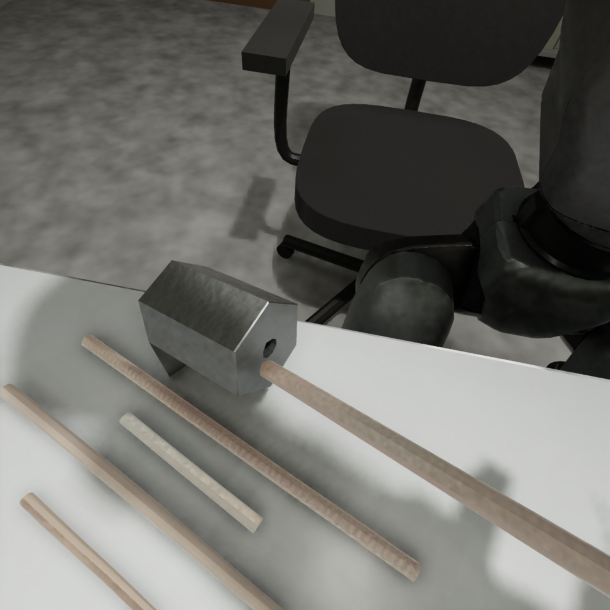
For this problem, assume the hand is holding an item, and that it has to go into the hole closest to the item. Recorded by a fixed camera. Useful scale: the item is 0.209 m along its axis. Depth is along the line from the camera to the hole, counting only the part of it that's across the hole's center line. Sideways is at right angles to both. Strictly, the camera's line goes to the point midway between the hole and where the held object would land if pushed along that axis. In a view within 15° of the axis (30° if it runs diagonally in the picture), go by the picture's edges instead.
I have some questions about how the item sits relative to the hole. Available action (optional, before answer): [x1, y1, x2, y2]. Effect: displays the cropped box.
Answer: [220, 310, 330, 420]
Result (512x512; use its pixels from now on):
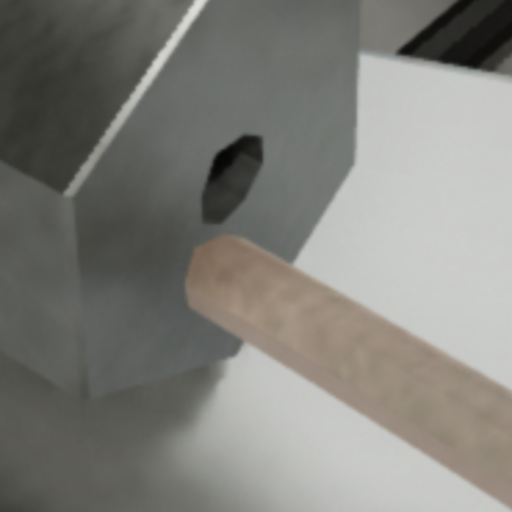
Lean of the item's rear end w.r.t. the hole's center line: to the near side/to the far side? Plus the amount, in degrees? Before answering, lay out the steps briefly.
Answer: If it were straight, the item would be seen about 62° from end-on
It's seen about 48° from end-on
Its rear end leans 62 - 48 = 14° to the near side, so its leading end points to the far side
Answer: 14° to the near side
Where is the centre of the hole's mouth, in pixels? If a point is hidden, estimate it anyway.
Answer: x=232, y=178
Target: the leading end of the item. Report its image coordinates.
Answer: x=214, y=271
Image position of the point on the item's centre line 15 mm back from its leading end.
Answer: x=338, y=346
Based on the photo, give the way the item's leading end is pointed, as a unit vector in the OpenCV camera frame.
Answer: [-0.71, -0.27, 0.65]
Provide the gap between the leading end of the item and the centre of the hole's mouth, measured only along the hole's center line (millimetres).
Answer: 3.4
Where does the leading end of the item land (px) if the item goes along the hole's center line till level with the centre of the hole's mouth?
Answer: x=182, y=254
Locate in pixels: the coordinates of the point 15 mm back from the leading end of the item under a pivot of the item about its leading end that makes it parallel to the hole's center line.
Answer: x=361, y=350
